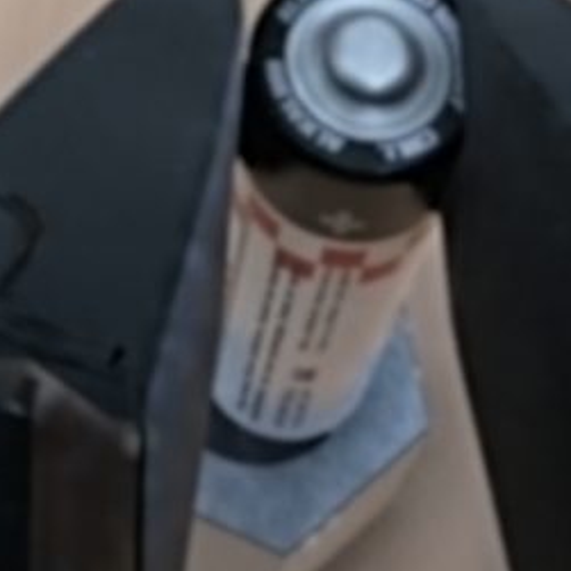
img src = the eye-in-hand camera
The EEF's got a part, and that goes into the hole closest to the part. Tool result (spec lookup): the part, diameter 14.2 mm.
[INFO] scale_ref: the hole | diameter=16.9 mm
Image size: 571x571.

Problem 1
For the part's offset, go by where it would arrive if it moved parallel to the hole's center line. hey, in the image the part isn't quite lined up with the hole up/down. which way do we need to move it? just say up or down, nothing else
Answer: up
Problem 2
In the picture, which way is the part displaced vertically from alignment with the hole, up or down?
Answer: Down
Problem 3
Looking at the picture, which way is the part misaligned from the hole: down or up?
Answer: Down
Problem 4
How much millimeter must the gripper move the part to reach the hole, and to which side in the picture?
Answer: 1.9 mm to the left
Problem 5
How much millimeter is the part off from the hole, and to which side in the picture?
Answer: 1.9 mm to the right
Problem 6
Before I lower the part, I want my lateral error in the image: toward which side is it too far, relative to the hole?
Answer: The right.
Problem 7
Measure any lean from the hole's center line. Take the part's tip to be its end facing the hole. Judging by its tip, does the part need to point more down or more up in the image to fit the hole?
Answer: up
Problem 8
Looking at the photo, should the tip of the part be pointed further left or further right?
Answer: It should be pointed further right.
